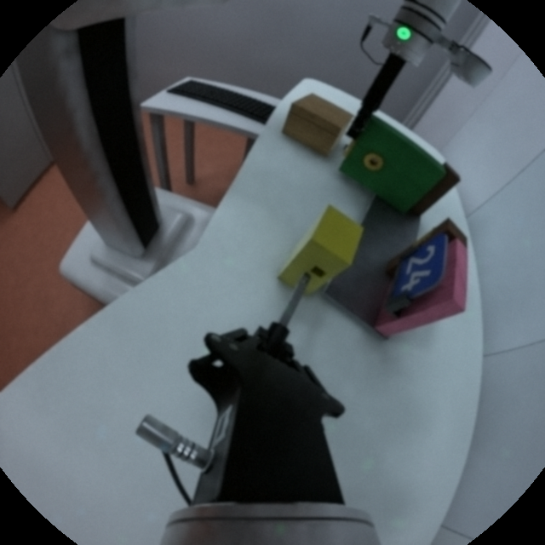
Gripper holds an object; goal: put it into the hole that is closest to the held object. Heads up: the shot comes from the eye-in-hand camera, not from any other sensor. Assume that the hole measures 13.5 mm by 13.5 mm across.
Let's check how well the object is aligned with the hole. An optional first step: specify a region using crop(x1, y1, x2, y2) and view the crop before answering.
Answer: crop(260, 240, 360, 340)
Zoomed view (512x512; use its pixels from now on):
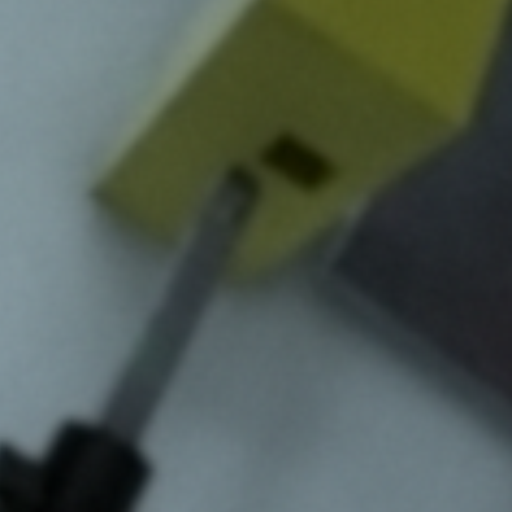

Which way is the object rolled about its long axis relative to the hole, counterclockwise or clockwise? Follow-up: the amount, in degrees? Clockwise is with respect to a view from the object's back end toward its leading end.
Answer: Can't tell exactly from this view: probably between 37° clockwise and 7° counterclockwise. I'd look again from closer, or from another side.

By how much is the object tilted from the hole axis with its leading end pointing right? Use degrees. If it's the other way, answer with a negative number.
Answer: 0

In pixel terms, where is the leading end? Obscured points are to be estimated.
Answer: [243, 173]

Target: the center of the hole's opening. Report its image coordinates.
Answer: [299, 164]

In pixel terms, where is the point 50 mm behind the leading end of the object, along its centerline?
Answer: [125, 407]

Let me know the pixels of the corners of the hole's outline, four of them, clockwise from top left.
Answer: [254, 158], [285, 130], [345, 170], [312, 196]

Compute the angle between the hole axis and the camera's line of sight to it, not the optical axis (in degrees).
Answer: 58°

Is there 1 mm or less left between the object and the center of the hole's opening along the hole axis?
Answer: no

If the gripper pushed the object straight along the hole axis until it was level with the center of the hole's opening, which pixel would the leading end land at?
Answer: [258, 142]

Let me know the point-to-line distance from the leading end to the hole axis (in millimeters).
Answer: 8.6 mm

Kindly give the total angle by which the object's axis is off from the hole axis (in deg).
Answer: 2°
